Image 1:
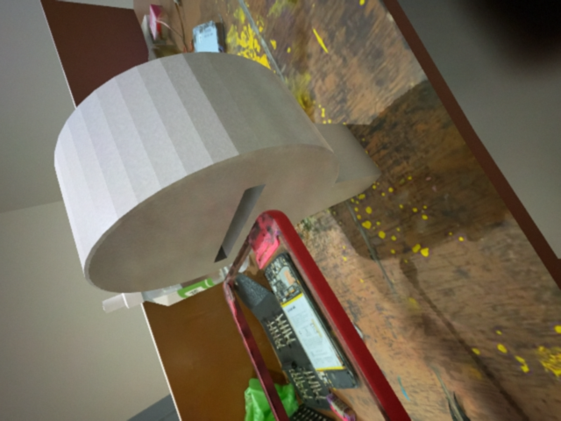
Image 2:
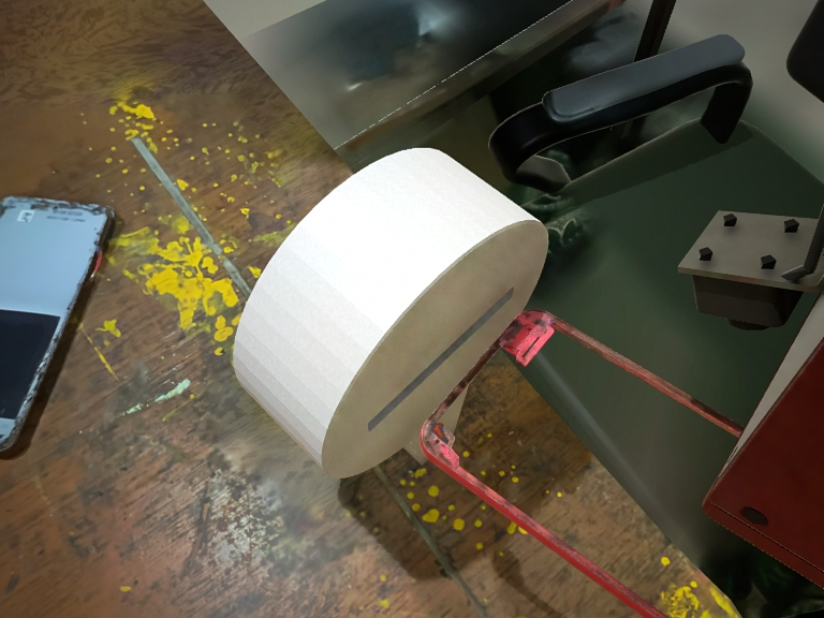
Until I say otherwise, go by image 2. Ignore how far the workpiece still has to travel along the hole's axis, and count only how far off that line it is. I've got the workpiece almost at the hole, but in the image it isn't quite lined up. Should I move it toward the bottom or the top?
bottom
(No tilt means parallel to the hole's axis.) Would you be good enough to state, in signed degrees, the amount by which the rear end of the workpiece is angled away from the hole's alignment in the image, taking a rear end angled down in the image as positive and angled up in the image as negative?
-7.1°
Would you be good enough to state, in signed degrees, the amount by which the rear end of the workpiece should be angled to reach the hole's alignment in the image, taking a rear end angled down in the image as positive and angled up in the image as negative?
+7.1°
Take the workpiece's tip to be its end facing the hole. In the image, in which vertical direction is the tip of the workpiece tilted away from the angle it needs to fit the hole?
Down
